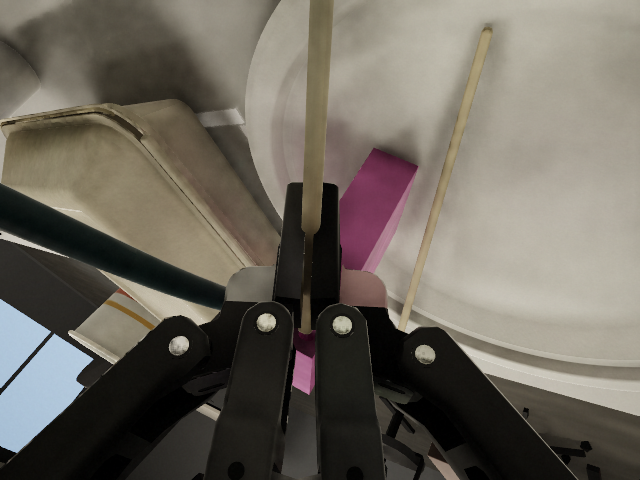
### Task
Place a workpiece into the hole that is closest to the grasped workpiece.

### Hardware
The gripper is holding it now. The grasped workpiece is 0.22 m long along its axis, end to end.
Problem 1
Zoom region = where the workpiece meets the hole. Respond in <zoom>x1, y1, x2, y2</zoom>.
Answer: <zoom>260, 260, 360, 360</zoom>
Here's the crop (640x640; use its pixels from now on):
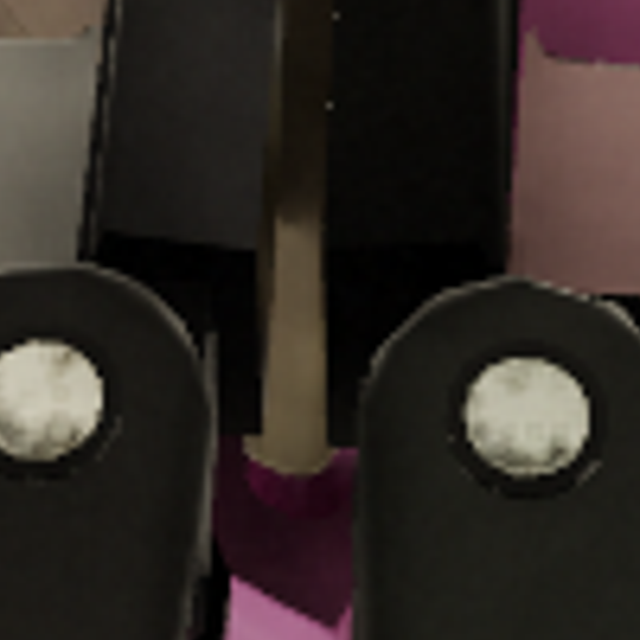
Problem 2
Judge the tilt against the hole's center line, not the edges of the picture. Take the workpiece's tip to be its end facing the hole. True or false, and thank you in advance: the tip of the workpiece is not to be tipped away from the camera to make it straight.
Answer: False
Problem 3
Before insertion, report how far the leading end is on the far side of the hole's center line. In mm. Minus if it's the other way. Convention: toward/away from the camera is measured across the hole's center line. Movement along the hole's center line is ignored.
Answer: 1
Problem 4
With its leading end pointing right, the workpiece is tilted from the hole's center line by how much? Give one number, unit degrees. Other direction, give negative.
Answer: 0
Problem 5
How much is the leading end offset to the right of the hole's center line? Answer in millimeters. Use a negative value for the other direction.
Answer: -1
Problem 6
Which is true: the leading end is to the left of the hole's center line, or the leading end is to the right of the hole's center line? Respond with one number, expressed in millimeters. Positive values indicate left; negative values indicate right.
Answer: 1
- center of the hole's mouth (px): (304, 464)
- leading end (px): (293, 444)
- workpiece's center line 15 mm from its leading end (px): (303, 236)
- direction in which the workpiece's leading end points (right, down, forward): [-0.05, 0.78, 0.62]
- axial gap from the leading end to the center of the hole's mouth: 1 mm
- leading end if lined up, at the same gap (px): (305, 455)
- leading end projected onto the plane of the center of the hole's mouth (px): (293, 452)
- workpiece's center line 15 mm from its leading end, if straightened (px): (297, 332)
